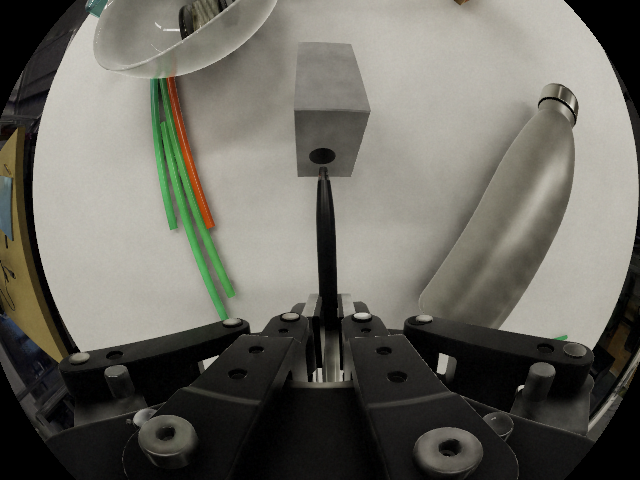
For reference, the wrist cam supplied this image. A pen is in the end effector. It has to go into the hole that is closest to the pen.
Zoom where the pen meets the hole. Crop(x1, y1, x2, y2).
crop(240, 130, 360, 250)
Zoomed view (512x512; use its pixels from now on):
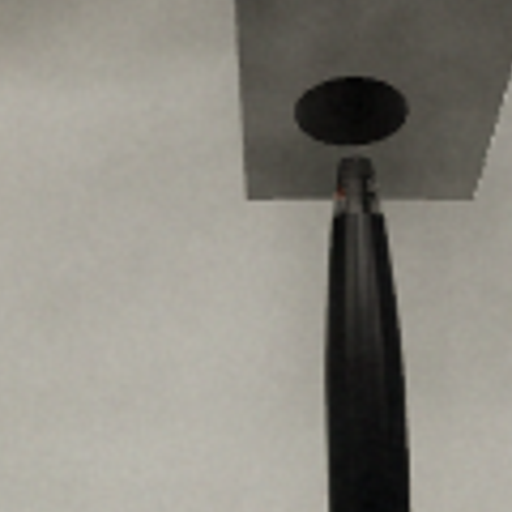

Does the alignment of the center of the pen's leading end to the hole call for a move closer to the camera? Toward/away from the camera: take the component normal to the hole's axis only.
Yes

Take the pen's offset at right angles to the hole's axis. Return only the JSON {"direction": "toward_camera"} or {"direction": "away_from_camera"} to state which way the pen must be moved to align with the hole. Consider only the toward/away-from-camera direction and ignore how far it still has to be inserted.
{"direction": "toward_camera"}

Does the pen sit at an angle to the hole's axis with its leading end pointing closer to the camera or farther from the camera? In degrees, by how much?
Closer, 21 degrees

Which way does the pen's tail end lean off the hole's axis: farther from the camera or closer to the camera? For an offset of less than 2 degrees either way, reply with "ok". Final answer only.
Farther
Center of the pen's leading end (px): [355, 157]
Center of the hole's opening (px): [351, 112]
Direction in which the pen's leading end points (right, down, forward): [-0.04, -1.00, -0.06]
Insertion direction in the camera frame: [-0.03, -0.95, 0.31]
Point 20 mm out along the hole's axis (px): [359, 273]
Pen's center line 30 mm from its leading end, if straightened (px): [367, 412]
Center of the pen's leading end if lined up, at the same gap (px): [352, 136]
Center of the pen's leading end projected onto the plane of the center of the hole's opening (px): [354, 134]
